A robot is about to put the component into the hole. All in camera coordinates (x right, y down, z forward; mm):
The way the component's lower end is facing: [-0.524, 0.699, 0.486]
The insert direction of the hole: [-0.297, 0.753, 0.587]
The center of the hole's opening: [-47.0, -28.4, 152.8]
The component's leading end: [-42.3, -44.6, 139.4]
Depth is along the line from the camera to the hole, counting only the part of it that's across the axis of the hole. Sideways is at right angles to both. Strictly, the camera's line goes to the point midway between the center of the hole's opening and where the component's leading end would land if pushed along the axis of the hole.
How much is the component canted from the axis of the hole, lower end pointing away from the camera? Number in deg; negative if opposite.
0

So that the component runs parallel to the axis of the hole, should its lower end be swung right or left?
right

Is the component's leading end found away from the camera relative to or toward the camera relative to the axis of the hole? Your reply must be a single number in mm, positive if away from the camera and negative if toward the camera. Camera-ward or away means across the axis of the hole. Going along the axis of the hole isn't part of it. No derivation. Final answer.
-0.3

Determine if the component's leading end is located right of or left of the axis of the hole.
left
